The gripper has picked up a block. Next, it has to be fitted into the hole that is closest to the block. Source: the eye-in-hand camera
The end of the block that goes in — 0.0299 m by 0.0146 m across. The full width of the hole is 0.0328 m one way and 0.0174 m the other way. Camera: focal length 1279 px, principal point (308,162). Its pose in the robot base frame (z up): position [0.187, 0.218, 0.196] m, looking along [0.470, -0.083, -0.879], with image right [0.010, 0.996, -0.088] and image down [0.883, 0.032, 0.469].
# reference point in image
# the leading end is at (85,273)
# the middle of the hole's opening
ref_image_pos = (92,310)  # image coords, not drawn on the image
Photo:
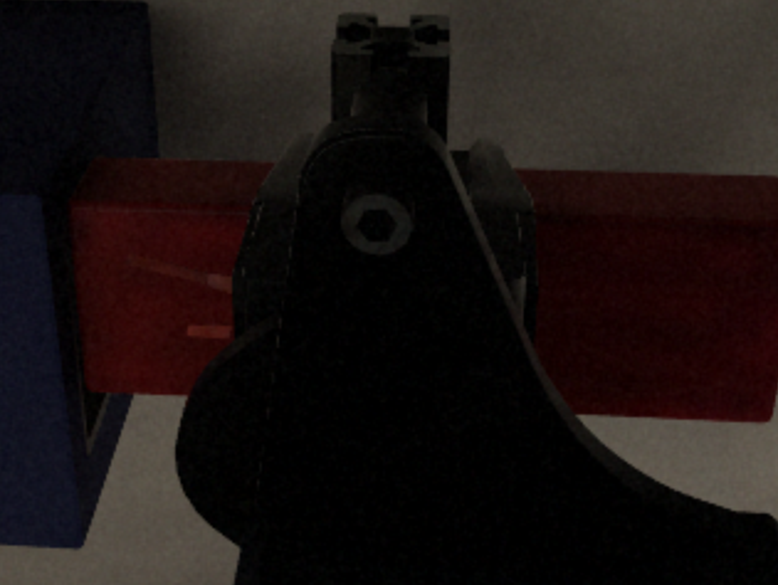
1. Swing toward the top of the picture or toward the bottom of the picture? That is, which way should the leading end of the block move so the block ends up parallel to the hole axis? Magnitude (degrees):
down, 0.8°

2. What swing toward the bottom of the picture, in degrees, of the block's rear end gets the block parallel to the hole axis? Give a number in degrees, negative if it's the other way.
-0.8

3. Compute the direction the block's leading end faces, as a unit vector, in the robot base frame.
[-0.02, -1.00, 0.00]

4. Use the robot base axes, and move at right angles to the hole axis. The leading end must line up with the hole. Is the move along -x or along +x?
+x

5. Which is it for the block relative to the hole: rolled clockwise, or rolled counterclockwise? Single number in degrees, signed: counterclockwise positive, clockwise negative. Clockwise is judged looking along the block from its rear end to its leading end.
-2.6

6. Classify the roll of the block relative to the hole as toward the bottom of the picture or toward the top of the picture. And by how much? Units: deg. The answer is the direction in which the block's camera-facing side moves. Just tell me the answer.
up, 2.6°

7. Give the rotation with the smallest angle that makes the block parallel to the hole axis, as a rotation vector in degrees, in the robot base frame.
[0, 0, 1]

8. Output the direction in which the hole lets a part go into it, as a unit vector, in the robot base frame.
[0.00, -1.00, 0.00]

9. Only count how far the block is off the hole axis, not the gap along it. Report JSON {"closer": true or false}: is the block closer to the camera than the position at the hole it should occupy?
{"closer": true}

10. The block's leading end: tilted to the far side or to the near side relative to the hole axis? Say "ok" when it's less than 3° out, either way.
ok
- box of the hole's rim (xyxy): [65, 179, 115, 442]
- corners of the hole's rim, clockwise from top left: (96,179), (115,367), (88,442), (65,243)
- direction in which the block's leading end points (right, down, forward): [-1.00, -0.05, 0.08]

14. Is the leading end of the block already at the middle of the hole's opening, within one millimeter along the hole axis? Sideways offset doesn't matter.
yes
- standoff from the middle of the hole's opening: 0.7 mm
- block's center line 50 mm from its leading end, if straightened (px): (457,288)
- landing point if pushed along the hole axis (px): (80,273)
